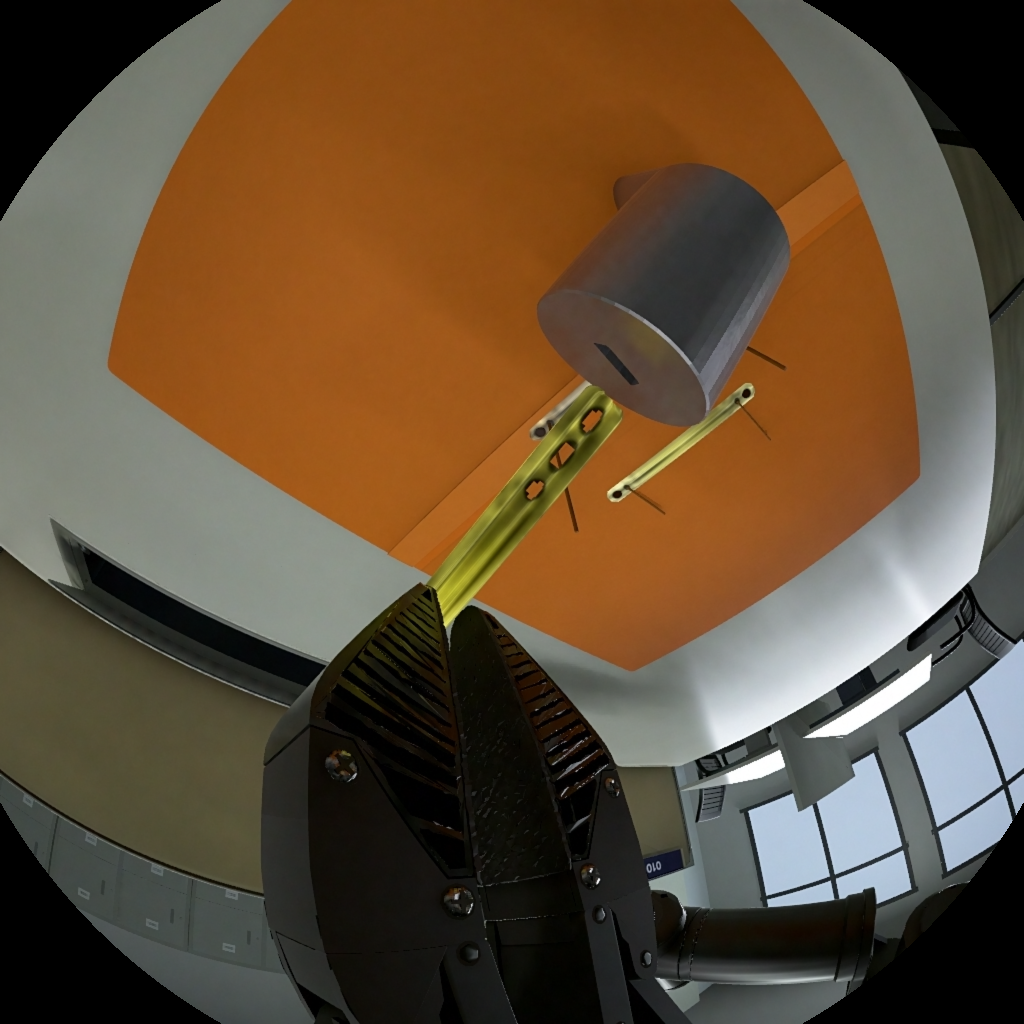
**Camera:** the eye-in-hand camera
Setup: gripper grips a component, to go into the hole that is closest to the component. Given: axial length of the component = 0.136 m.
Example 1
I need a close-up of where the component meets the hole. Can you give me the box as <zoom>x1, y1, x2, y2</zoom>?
<zoom>420, 310, 690, 580</zoom>
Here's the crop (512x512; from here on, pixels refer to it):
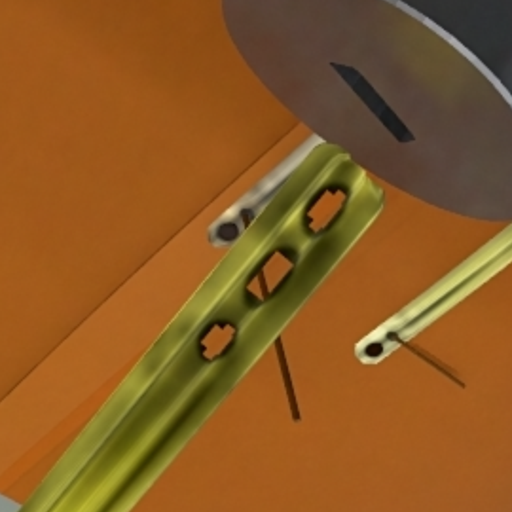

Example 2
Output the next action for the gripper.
Tilt the component's tail end 4 degrees right and 8 degrees toward the camera, pivoting on its leading end. Shift the component 3 mm left and 4 mm away from the camera. Then slide it straight in.
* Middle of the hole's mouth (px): [376, 104]
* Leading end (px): [362, 169]
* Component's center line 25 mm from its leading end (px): [236, 320]
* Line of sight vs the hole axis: 66 degrees
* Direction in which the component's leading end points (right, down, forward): [0.63, -0.76, -0.18]
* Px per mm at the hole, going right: 7.5
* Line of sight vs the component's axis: 79 degrees
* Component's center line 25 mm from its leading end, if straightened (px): [248, 329]
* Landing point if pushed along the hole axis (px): [404, 108]
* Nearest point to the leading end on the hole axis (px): [334, 162]
